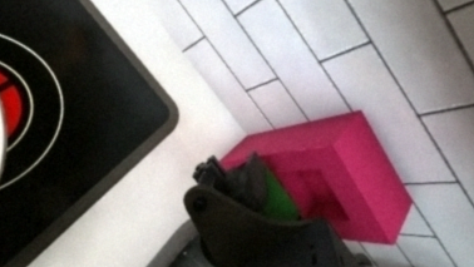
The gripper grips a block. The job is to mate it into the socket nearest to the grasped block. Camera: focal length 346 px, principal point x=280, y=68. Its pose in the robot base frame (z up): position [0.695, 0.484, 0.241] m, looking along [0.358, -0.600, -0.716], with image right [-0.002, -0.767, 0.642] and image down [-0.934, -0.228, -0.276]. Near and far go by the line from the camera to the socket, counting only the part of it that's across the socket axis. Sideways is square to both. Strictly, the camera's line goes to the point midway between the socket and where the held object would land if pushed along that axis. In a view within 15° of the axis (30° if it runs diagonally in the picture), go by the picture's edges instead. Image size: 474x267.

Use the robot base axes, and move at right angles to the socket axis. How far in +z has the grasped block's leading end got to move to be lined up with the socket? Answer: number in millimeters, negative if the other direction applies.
13.3

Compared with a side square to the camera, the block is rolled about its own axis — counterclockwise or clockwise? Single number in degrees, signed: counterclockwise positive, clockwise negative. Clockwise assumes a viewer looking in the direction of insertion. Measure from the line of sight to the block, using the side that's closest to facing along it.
-32

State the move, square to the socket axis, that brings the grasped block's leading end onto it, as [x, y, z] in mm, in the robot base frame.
[-15.4, -13.7, 13.3]

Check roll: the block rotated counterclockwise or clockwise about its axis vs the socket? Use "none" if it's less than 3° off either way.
none

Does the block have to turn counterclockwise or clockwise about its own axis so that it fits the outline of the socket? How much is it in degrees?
clockwise, 1°

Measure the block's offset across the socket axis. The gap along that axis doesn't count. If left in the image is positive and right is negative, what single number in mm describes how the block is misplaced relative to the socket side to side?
+24.4 mm

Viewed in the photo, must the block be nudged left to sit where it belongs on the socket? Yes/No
No

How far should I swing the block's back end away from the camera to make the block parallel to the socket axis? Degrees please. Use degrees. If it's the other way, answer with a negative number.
11

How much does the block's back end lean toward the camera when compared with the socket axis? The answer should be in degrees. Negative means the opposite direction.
11

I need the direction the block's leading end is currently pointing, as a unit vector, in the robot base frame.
[0.71, -0.66, -0.26]

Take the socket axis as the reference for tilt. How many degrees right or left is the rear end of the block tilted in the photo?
12° right.

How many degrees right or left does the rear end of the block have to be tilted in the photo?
12° left.

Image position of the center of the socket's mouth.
x=311, y=195

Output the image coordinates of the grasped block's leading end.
x=258, y=194

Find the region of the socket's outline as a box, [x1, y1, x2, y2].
[275, 168, 350, 220]

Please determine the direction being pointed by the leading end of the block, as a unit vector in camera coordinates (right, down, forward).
[0.34, -0.44, 0.83]

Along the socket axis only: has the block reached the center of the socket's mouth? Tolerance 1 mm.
no

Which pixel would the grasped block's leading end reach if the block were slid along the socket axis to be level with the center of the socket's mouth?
x=280, y=169

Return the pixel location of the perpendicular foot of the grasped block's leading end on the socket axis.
x=291, y=223
